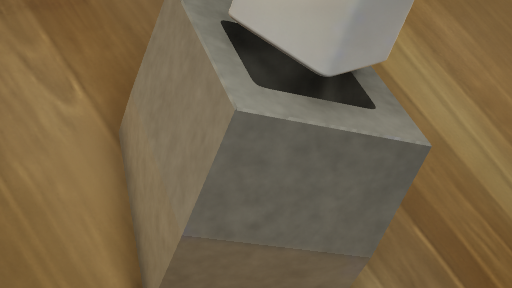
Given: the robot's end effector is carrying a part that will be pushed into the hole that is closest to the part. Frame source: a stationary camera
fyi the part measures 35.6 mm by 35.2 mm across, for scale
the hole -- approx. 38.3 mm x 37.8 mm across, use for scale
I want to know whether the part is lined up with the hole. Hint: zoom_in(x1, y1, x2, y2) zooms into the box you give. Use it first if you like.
zoom_in(210, 0, 470, 260)
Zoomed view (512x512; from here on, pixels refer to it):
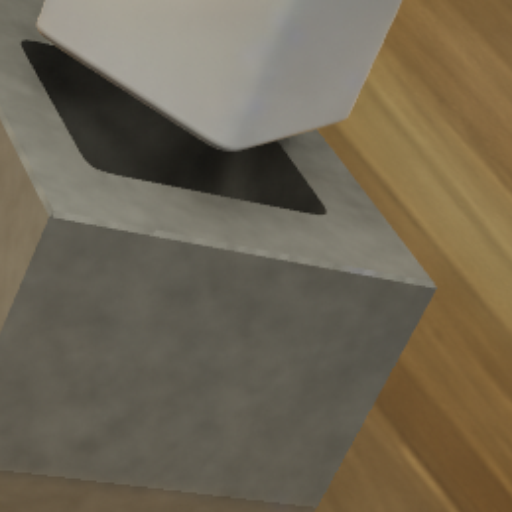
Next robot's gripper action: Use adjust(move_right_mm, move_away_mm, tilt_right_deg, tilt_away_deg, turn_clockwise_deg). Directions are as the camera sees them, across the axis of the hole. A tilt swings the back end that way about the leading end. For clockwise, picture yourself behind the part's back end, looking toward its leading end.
adjust(-0.2, 0.2, 1, 0, 35)
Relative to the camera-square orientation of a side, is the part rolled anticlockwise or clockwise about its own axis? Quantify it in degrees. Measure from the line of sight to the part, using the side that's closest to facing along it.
26° clockwise
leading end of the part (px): [192, 80]
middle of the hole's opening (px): [170, 125]
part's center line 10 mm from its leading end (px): [218, 17]
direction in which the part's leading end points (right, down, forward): [-0.34, 0.83, 0.45]
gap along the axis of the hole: 7.6 mm
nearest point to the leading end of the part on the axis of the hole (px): [191, 79]
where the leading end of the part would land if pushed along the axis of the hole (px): [171, 126]
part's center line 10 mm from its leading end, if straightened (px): [220, 18]
